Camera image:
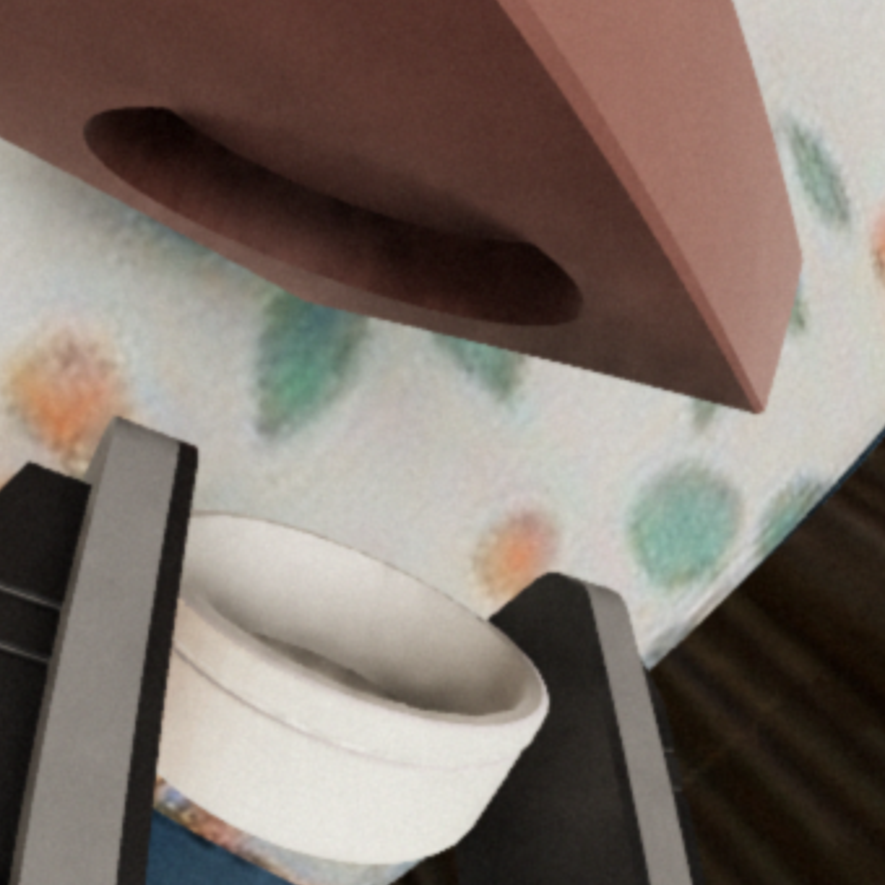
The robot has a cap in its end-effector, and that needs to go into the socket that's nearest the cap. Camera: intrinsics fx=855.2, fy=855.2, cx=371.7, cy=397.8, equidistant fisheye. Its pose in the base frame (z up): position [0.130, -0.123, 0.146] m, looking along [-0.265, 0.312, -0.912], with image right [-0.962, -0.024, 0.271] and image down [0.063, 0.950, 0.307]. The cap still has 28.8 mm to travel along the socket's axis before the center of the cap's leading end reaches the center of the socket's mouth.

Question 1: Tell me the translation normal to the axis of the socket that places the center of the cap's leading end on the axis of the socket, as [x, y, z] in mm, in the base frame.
[11.9, -5.2, -0.6]
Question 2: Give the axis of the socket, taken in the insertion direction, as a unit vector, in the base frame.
[-0.39, -0.88, -0.25]
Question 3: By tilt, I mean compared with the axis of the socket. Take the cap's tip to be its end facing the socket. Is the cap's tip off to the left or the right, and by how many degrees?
The right, 4°
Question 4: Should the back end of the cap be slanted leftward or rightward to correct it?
It should be slanted rightward.
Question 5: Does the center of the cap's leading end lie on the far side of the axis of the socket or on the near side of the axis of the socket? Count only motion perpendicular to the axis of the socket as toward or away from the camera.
Far side
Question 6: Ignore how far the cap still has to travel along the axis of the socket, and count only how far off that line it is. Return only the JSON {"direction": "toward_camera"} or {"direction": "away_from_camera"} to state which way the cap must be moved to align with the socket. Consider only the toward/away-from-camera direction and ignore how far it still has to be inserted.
{"direction": "toward_camera"}
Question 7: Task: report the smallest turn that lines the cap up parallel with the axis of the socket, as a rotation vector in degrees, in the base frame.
[9, -4, 1]
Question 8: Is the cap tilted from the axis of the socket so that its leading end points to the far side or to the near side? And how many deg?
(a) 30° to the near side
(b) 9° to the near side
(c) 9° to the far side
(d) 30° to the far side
b
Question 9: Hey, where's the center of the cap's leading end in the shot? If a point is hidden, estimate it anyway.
[353, 605]
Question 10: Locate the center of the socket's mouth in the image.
[328, 231]
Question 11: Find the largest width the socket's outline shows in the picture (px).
530 px
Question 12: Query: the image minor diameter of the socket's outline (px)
127 px
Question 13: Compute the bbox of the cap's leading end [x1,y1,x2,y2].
[144, 505, 551, 732]
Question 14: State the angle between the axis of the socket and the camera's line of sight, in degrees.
77°
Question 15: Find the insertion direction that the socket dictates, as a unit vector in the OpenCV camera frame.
[0.33, -0.94, 0.06]
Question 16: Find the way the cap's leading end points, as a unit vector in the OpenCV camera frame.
[0.40, -0.91, -0.09]
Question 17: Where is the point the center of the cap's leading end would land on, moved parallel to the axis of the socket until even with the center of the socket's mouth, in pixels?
[464, 290]
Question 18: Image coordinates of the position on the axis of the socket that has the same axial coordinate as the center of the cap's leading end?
[209, 563]
